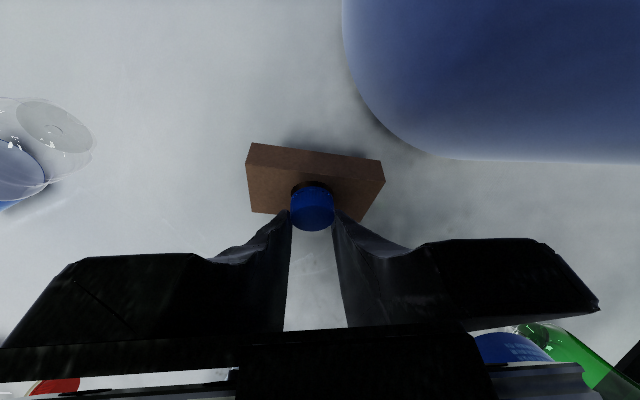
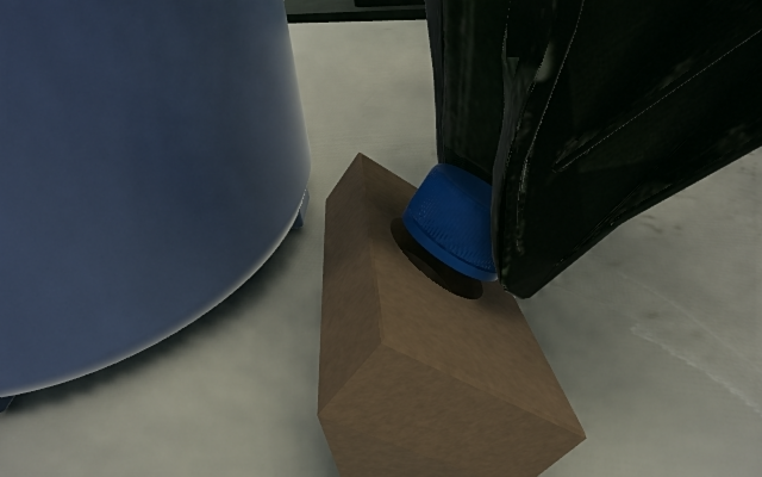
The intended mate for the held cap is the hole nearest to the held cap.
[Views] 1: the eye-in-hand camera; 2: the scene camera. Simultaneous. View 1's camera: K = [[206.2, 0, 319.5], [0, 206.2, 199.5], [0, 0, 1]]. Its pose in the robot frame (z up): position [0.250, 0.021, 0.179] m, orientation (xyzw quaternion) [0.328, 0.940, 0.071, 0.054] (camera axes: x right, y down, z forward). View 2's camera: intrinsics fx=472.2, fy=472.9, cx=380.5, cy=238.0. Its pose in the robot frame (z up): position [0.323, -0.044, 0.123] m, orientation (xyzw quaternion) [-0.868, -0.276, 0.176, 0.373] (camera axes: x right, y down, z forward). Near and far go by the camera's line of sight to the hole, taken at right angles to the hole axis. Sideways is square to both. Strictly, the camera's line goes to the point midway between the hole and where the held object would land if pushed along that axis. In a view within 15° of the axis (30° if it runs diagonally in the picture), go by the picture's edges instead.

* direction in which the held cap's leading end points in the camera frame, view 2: [-0.49, 0.78, 0.38]
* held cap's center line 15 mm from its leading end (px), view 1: [312, 219]
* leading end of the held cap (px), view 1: [312, 201]
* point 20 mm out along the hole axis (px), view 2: [487, 197]
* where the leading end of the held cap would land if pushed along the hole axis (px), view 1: [312, 196]
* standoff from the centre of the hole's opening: 5 mm
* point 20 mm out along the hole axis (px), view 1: [311, 219]
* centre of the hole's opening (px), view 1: [312, 195]
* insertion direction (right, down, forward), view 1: [0.00, -0.79, 0.61]
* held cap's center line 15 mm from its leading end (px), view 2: [484, 195]
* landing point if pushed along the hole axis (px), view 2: [439, 257]
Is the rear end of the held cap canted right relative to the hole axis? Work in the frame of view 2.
no
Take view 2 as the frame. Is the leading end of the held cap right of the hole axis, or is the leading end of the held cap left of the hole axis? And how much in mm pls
0 mm
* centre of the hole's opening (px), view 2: [437, 256]
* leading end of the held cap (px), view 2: [450, 243]
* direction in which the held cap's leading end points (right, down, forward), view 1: [-0.05, -0.74, 0.67]
